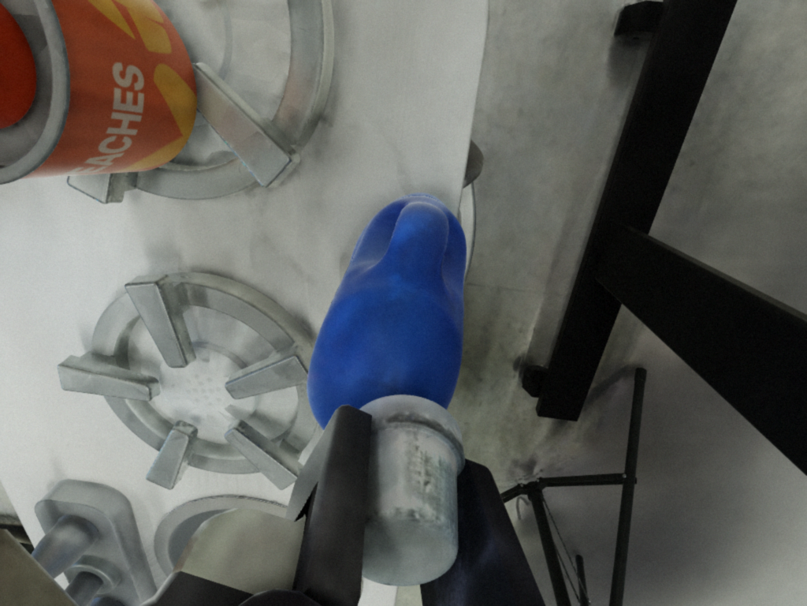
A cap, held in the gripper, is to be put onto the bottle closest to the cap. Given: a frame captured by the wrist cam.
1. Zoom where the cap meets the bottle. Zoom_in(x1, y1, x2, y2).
zoom_in(250, 310, 530, 590)
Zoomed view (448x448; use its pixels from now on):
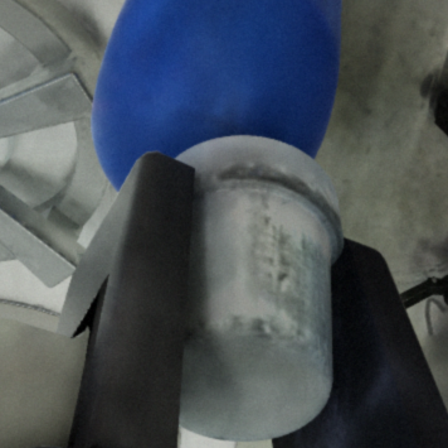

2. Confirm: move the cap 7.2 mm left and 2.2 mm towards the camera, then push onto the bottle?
Not yet. Tilt the cap's rear end 3° left, pivoting on its leading end. Then make that move, and guide it straight on.

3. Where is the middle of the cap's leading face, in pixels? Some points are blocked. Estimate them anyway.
(244,208)

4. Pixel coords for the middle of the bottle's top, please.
(199,166)

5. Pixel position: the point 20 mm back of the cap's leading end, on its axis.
(239,348)

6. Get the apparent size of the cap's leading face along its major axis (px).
186 px

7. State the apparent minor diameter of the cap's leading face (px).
139 px

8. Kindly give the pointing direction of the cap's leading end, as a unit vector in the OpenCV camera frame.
[0.03, -0.43, 0.90]

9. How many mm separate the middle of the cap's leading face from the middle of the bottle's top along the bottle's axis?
4.1 mm

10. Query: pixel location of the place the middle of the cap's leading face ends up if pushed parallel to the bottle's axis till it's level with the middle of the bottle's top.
(247,186)

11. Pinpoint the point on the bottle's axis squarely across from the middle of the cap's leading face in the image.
(194,187)
